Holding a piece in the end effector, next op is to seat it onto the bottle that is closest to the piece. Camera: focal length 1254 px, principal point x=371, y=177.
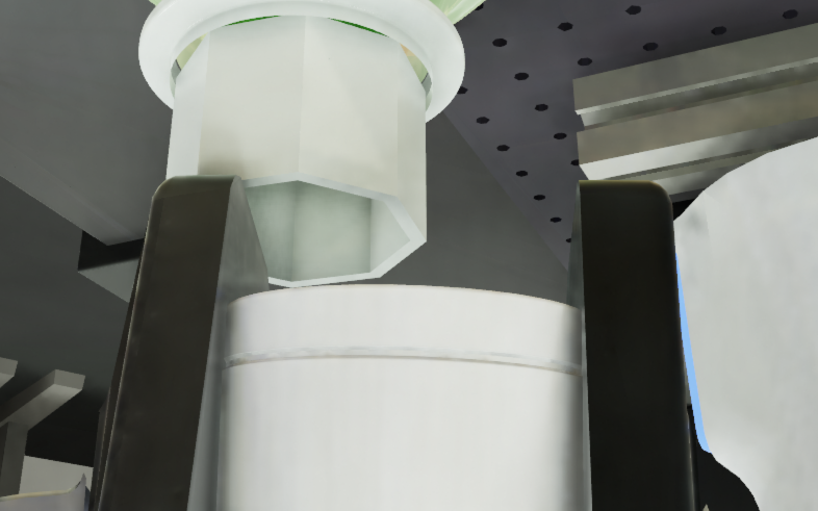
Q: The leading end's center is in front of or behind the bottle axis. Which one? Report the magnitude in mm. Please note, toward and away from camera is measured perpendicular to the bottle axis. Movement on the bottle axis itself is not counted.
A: 10.8 mm in front

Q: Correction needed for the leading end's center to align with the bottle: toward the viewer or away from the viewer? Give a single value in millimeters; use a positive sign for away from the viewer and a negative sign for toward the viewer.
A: 10.8

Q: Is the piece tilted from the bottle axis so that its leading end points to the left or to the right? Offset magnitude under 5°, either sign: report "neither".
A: neither

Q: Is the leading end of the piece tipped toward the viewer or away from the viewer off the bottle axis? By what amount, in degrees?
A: 13° toward

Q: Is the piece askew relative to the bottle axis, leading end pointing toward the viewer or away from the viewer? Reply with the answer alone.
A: toward
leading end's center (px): x=407, y=314
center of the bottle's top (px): x=293, y=235
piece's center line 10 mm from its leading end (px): x=405, y=439
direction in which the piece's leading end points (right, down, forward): [0.03, -0.96, 0.27]
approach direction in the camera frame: [0.01, -0.88, 0.47]
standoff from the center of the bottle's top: 12.1 mm
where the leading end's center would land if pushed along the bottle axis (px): x=407, y=183
